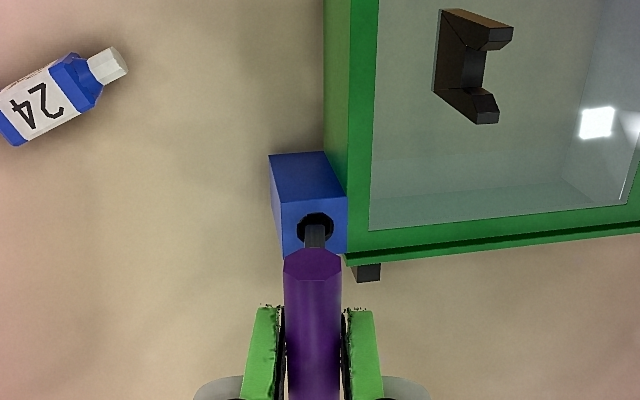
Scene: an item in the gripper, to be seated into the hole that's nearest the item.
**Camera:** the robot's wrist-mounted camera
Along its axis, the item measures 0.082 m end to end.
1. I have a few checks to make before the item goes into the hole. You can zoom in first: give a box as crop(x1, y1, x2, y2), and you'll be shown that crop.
crop(260, 210, 360, 310)
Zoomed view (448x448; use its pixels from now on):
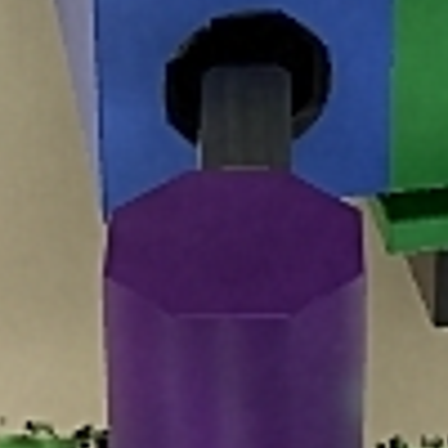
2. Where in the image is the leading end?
(247, 92)
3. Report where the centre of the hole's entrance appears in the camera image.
(247, 85)
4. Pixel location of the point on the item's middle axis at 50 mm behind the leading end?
(243, 439)
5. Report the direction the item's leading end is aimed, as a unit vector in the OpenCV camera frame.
[0.00, -0.46, 0.89]
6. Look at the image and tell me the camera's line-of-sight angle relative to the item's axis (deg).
31 degrees
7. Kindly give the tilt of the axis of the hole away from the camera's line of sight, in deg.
33 degrees
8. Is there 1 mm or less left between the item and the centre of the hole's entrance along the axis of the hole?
yes
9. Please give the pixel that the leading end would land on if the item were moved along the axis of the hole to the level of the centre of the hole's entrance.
(245, 86)
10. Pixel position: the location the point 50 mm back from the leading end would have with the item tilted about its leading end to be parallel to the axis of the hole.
(367, 440)
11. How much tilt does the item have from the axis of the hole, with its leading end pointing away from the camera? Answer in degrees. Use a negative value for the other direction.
4
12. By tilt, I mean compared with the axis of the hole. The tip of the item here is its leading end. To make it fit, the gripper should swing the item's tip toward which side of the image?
Left
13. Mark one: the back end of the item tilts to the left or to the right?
left
